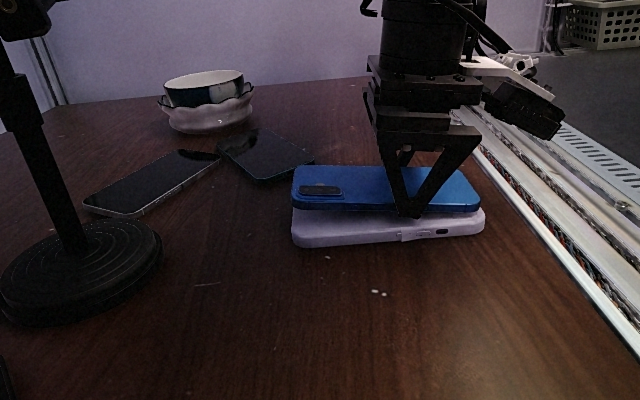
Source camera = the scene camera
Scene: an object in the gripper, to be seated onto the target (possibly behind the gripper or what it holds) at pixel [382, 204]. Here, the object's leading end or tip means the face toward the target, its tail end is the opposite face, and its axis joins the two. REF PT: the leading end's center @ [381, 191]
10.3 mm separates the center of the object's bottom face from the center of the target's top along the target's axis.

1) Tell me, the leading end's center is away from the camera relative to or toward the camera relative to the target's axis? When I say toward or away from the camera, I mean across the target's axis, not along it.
Away

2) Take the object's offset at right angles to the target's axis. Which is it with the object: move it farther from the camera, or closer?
Move it closer to the camera, 5.1 mm.

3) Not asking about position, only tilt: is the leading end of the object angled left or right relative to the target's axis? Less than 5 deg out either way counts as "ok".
Left

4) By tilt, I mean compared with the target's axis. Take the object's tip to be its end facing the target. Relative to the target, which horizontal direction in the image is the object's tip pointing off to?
Left

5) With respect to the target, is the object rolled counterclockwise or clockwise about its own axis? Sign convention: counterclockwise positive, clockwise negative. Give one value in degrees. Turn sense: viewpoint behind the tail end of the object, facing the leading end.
-1.0

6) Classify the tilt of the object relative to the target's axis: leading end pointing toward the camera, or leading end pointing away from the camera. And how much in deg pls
Toward, 1.5 deg

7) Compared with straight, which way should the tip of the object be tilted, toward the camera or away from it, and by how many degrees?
Away from the camera, 1.5°

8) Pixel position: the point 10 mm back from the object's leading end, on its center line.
[382, 180]

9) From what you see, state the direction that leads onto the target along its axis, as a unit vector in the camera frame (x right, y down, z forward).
[0.09, 0.88, 0.47]

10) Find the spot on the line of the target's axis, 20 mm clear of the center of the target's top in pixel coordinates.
[382, 183]

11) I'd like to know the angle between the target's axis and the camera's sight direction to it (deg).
60.5 deg

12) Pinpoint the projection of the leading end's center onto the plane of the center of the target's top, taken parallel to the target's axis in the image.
[381, 202]
